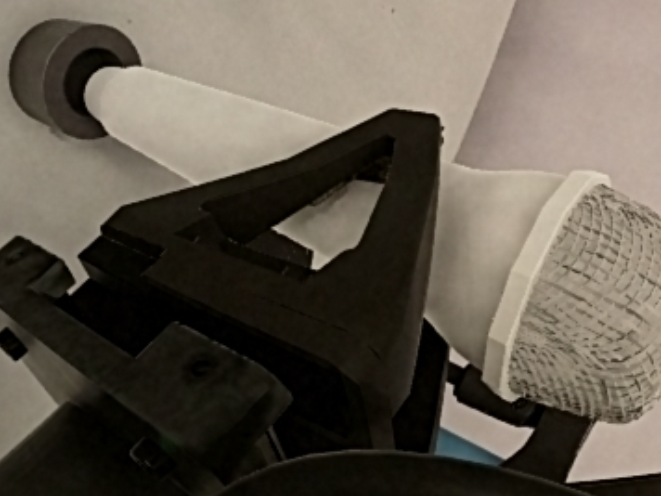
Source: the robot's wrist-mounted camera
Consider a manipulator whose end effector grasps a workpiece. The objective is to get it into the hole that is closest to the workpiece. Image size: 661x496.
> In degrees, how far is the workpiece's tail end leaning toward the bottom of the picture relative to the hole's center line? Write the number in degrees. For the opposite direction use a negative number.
+2.8
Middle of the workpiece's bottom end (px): (107, 93)
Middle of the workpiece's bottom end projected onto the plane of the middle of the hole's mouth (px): (103, 91)
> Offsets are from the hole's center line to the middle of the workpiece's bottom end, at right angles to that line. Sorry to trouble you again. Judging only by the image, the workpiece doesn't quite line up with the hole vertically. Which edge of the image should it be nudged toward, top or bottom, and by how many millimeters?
Top, 2.7 mm
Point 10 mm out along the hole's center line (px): (107, 86)
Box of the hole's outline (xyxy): [63, 47, 125, 117]
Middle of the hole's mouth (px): (95, 82)
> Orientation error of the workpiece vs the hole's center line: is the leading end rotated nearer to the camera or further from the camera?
Further
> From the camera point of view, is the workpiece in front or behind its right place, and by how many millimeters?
Behind, 5.6 mm
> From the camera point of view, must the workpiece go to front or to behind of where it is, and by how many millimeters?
To front, 5.6 mm
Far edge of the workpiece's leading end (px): (130, 100)
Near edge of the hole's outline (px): (65, 73)
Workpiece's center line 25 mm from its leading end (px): (135, 105)
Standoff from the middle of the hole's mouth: 3.6 mm
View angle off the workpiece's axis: 29.6°
